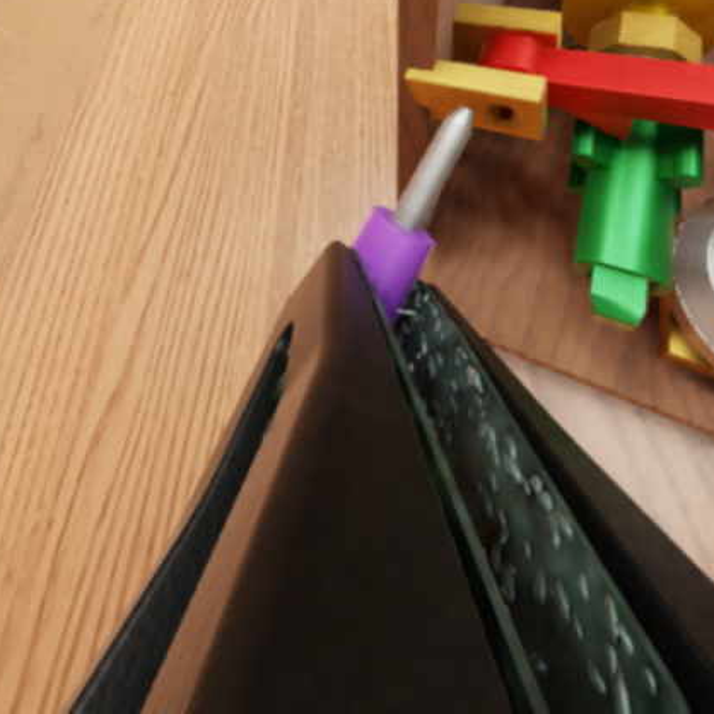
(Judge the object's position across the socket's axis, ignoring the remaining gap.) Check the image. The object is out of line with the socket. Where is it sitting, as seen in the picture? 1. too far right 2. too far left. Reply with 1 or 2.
2

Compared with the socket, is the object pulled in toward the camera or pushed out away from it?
Pulled in

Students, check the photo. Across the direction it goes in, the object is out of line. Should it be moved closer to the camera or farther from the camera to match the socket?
Farther

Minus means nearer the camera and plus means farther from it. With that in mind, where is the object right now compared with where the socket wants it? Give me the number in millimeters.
-3.9 mm

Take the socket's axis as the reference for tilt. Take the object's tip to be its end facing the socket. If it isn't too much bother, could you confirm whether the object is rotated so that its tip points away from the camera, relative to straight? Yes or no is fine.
No

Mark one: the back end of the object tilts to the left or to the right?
left

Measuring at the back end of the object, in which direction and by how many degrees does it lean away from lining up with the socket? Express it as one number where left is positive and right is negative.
+11.5°

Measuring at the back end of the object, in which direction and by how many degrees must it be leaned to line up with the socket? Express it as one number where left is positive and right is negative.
-11.5°
